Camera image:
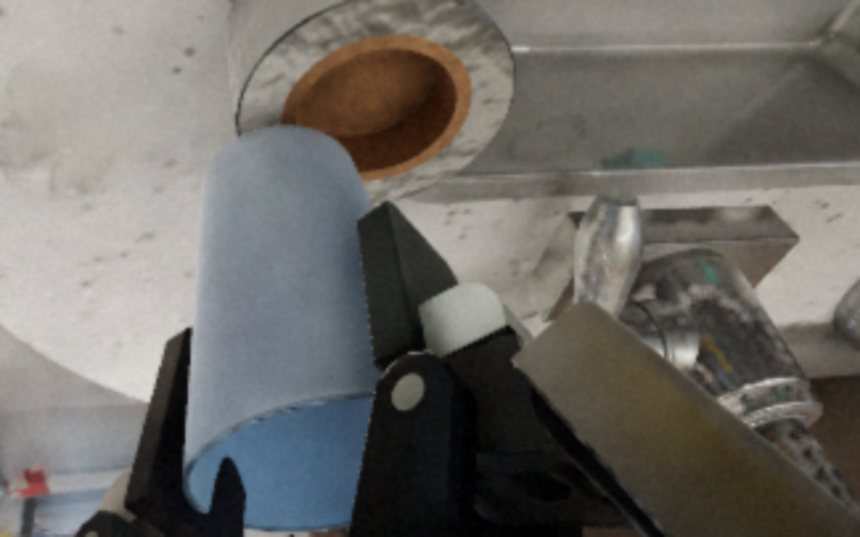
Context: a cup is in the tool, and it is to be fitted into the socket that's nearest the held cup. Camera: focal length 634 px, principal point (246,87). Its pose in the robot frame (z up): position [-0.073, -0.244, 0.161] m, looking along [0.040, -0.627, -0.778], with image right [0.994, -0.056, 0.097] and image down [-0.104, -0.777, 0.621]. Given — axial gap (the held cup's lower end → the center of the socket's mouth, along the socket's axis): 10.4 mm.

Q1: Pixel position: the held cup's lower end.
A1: (277,182)

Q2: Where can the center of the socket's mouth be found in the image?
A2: (376,115)

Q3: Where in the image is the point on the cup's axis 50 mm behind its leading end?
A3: (314,377)

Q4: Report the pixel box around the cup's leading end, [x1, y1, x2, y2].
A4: [201, 123, 354, 233]

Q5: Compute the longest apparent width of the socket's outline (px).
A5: 165 px

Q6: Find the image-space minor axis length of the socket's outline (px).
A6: 116 px

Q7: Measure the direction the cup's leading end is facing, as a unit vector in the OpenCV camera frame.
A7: [-0.09, -0.59, 0.80]

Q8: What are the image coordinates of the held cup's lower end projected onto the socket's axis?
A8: (387,143)

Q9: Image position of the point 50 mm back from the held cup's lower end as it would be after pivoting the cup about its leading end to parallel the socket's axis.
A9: (314,381)

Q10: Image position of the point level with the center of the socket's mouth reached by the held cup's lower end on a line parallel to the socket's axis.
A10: (272,152)

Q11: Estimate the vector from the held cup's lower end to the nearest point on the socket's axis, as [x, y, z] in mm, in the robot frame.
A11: [26.6, 9.1, 0.0]

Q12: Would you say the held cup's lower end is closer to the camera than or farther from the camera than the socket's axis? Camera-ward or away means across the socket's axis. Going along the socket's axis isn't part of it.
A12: Farther

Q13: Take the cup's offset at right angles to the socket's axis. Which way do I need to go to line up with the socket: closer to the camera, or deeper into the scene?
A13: Closer to the camera.

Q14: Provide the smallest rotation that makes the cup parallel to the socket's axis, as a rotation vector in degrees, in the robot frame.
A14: [2, 0, 0]

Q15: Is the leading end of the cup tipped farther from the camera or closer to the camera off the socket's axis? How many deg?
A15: Farther, 1.9°

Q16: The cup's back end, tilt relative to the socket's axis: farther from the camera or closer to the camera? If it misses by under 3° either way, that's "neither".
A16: neither

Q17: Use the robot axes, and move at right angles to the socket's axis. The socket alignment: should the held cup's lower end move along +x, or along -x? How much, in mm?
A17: +x, 27 mm

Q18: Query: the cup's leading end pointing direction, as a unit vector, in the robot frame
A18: [0.00, -0.03, -1.00]
